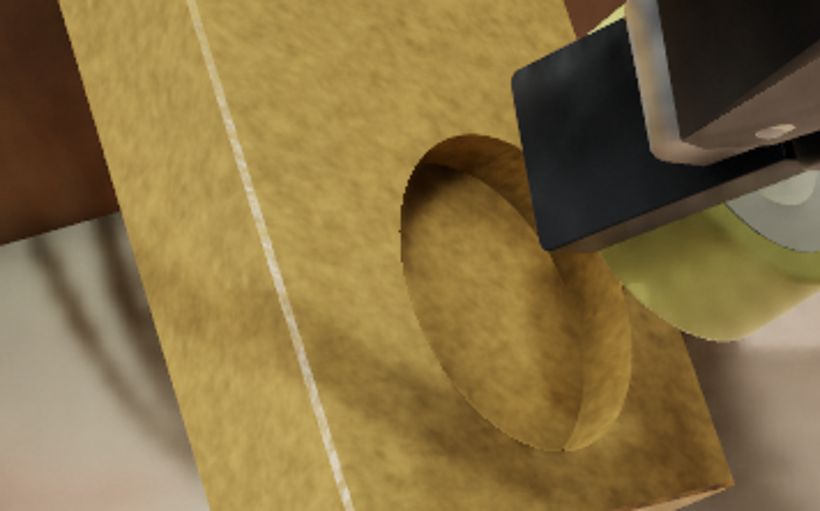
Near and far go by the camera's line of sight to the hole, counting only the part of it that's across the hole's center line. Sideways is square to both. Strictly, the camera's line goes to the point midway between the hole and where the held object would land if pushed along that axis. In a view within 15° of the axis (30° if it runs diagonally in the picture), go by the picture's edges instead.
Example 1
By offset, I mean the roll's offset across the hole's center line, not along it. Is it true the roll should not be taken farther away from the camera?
Yes

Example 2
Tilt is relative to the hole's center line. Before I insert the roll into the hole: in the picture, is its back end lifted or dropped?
Lifted

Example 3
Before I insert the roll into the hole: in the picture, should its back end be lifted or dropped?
Dropped

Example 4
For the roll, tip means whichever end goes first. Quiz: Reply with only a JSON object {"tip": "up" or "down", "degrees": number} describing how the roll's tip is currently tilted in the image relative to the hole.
{"tip": "down", "degrees": 5}

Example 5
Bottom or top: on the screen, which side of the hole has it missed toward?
top

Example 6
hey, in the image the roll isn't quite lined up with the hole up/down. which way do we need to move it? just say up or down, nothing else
down

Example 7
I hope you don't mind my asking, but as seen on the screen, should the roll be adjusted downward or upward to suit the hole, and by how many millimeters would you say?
Downward, 2.2 mm
